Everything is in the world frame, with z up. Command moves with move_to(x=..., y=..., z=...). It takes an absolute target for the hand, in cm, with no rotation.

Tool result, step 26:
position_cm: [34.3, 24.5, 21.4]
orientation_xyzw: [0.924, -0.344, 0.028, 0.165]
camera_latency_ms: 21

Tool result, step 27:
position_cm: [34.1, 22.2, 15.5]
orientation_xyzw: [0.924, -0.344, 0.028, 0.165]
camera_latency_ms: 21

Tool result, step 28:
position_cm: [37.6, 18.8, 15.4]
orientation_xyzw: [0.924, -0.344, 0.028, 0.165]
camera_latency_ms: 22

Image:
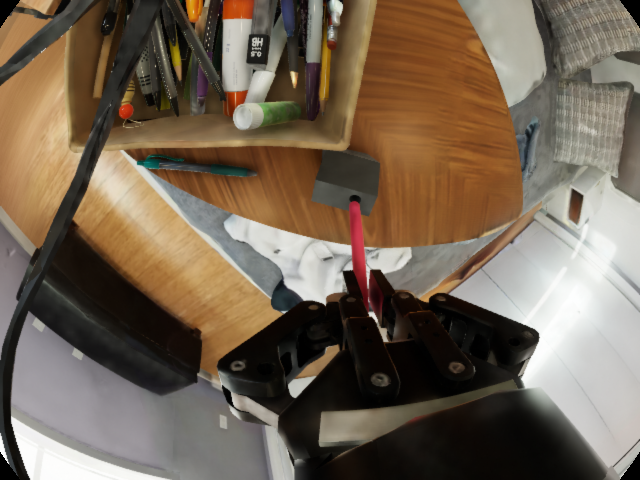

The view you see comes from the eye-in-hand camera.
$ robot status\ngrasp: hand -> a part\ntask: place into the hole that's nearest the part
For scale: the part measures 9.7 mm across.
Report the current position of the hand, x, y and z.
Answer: [37.6, 18.8, 15.4]
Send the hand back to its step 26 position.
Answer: move_to(x=34.3, y=24.5, z=21.4)
